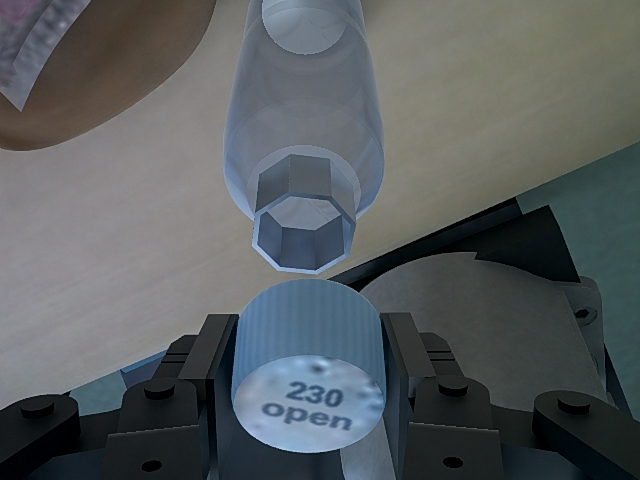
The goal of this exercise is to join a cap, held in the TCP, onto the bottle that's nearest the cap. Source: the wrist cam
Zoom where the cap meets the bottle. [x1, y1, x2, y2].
[90, 110, 460, 480]
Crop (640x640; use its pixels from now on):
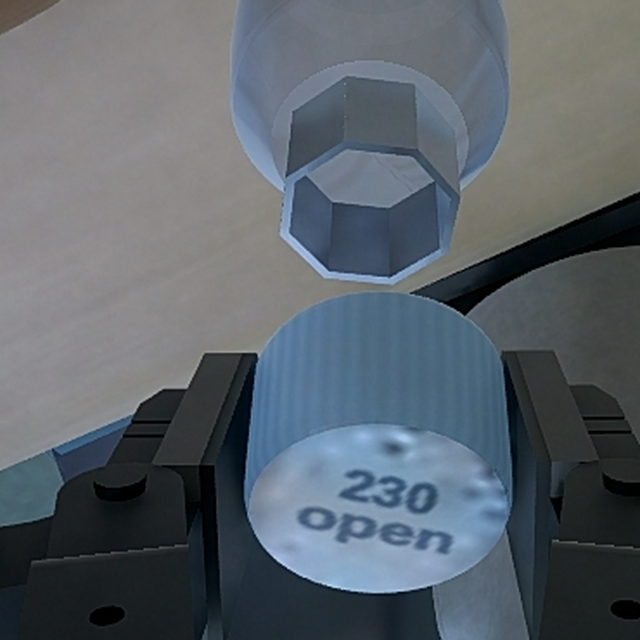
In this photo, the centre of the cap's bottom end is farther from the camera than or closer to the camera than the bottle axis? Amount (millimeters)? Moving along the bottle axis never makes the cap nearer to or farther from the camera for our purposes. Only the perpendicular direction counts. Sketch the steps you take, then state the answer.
Leading end at (380, 383), bottle at (369, 216)
Gap along the axis ≈ 30.4 mm
Pushed straight on, it lands at (379, 242)
Its miss has a component of 25.8 px farther from the camera
Scale that way ≈ 5.07 px/mm
Offset = 25.8 / 5.07 = 5.1 mm
=> Farther, 5.1 mm
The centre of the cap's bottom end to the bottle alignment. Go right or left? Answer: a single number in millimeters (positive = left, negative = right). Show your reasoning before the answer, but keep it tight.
Leading end at (380, 383), bottle at (369, 216)
Gap along the axis ≈ 30.4 mm
Pushed straight on, it lands at (379, 242)
Its miss has a component of 10.4 px right
Scale that way ≈ 6.47 px/mm
Offset = 10.4 / 6.47 = 1.6 mm
=> 1.6
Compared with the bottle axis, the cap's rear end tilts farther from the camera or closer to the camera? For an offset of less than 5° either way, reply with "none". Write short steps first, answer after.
Leading end at (380, 383)
20 mm back along its center line: (378, 499)
If it were straight, that would be at (380, 501)
The difference has a component of 2.1 px closer to the camera
At about 5.26 px/mm, that's 2.1 / 5.26 = 0.4 mm
Its rear end leans asin(0.4 / 20) = 1° that way, so its leading end points farther from the camera
=> none
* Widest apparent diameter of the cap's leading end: 250 px
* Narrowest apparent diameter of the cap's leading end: 179 px
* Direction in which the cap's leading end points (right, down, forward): [0.00, -0.60, 0.80]
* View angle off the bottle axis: 38°
